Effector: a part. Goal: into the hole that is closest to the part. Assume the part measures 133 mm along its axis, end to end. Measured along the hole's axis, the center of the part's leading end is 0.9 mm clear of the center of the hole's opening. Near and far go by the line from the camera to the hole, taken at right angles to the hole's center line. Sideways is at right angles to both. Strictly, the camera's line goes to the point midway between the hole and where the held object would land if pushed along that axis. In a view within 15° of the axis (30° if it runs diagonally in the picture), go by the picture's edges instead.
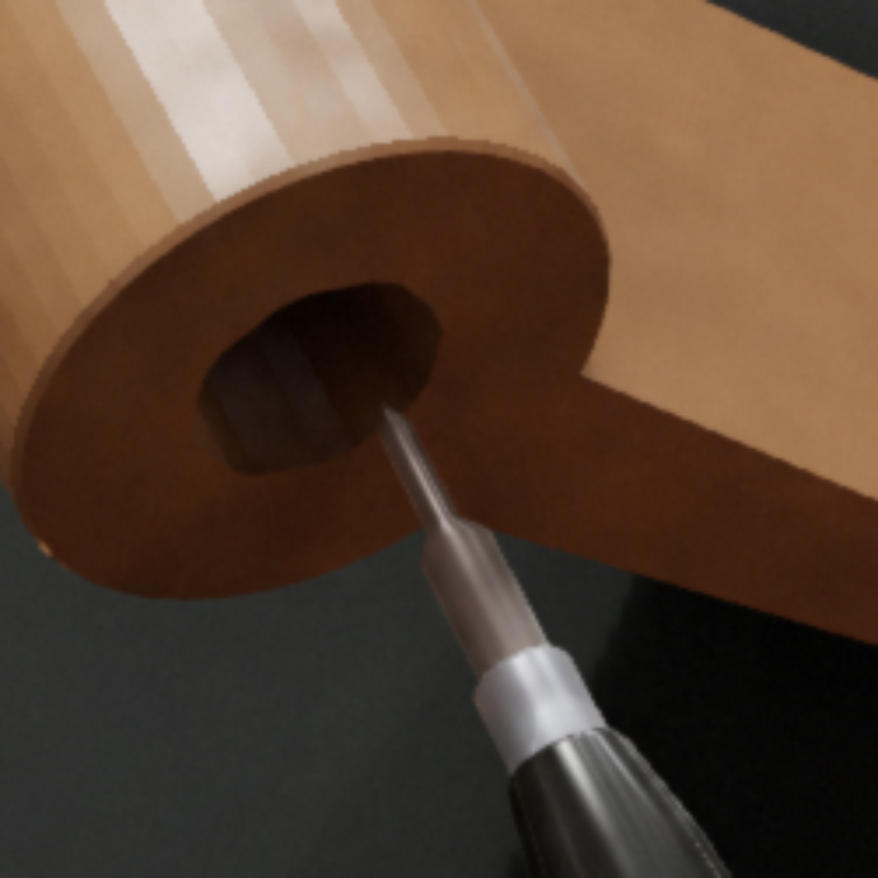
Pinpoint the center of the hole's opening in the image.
[317, 379]

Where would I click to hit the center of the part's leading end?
[381, 402]

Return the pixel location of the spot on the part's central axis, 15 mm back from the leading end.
[505, 647]

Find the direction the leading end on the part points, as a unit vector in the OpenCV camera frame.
[-0.39, -0.81, 0.44]

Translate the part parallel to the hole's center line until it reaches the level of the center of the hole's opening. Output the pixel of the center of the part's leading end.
[373, 389]

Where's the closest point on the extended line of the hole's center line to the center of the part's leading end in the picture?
[324, 392]

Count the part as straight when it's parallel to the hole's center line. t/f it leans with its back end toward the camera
false

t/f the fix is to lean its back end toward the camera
true

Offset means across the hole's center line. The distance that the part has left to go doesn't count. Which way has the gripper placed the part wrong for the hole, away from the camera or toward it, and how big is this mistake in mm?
Away from the camera, 3.2 mm.
